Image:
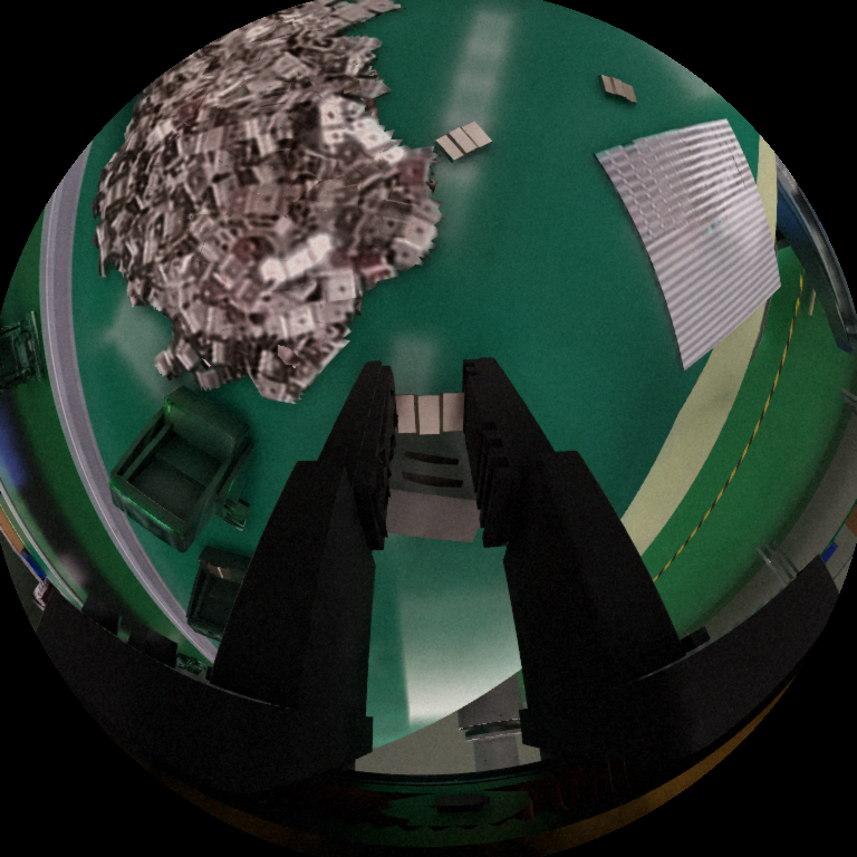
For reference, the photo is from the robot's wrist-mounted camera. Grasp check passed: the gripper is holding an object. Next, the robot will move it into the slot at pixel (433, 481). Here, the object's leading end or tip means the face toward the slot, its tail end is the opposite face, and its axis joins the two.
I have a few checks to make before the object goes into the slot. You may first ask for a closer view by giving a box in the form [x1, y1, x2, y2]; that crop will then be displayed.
[300, 360, 500, 560]
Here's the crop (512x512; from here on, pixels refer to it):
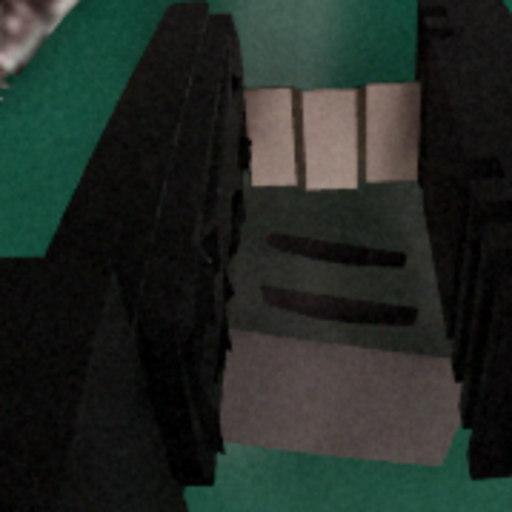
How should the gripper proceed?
Tilt the object's tail end 12 deg to the right and 8 deg further from the camera, pivoting on its leading end. Move the object 4 mm to the right and 7 mm further from the camera. Then guide it straight in.
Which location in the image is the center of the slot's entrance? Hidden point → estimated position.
(341, 309)
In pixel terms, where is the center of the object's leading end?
(339, 179)
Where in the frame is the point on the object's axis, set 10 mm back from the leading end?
(337, 84)
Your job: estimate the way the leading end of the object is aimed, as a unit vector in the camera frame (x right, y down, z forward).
[0.03, 0.83, 0.55]
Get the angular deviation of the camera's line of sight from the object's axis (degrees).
56
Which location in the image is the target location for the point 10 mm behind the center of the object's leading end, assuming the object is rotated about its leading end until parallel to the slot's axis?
(363, 81)
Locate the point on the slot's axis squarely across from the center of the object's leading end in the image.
(382, 158)
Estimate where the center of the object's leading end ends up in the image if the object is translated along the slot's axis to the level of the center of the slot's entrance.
(301, 338)
